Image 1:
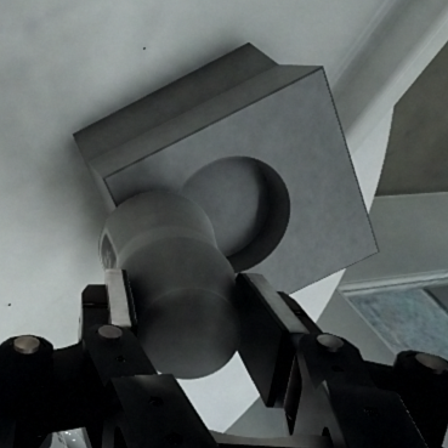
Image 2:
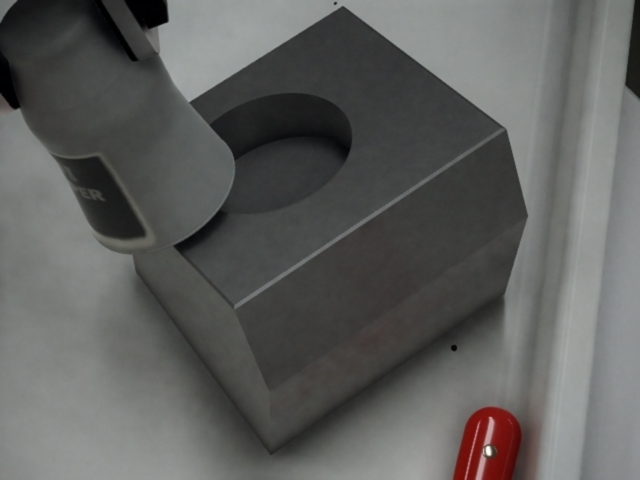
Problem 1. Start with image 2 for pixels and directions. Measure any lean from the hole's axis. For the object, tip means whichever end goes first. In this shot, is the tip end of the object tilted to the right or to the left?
It's tilted to the right.
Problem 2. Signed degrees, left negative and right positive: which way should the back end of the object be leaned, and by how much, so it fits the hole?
+8°
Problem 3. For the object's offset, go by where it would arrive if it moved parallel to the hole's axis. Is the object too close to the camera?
Yes.
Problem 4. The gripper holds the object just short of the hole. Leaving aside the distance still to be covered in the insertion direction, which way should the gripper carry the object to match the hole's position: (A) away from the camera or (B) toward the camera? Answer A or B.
A
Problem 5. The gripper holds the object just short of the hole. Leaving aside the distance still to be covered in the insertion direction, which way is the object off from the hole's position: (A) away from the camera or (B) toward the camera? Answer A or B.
B
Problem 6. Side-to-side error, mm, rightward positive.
-31.9 mm
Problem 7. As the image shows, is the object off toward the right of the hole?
No
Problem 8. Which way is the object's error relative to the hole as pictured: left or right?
Left
